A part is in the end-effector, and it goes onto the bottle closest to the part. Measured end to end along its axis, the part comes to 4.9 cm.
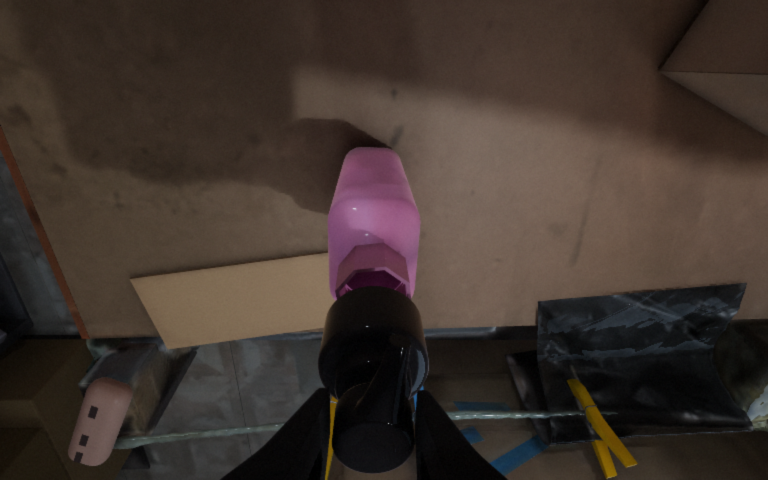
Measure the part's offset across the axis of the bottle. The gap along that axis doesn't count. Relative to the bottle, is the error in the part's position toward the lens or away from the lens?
Away from the lens
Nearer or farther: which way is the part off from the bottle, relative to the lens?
Farther
